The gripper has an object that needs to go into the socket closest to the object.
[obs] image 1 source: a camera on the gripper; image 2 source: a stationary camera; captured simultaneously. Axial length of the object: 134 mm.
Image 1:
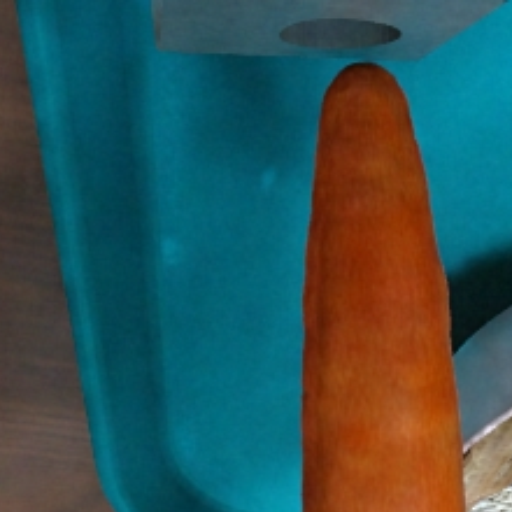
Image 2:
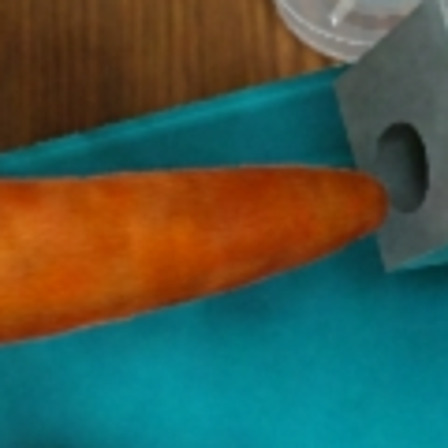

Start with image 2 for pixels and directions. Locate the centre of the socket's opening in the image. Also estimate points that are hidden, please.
(401,168)
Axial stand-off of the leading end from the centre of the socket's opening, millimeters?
1.6 mm
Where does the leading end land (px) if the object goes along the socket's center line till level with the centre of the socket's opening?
(394,199)
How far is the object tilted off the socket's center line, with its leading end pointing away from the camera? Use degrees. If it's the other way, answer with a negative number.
0.1
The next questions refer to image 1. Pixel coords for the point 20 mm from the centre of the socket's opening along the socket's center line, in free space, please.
(348,222)
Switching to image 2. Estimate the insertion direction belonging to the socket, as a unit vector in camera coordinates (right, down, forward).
[0.96, -0.13, 0.23]
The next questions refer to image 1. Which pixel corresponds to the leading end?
(363,59)
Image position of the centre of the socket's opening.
(340,34)
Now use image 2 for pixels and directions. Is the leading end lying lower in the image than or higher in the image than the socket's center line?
lower
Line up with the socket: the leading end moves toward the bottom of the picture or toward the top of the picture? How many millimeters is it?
up, 4.6 mm
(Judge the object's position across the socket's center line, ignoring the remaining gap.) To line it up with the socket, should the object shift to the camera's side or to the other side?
the camera's side
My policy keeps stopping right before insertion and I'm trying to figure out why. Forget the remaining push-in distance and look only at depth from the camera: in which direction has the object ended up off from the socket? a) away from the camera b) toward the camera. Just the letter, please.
a
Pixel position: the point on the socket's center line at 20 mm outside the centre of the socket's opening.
(280,183)
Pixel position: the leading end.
(385,201)
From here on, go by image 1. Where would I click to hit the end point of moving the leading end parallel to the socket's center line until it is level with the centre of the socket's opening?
(363,44)
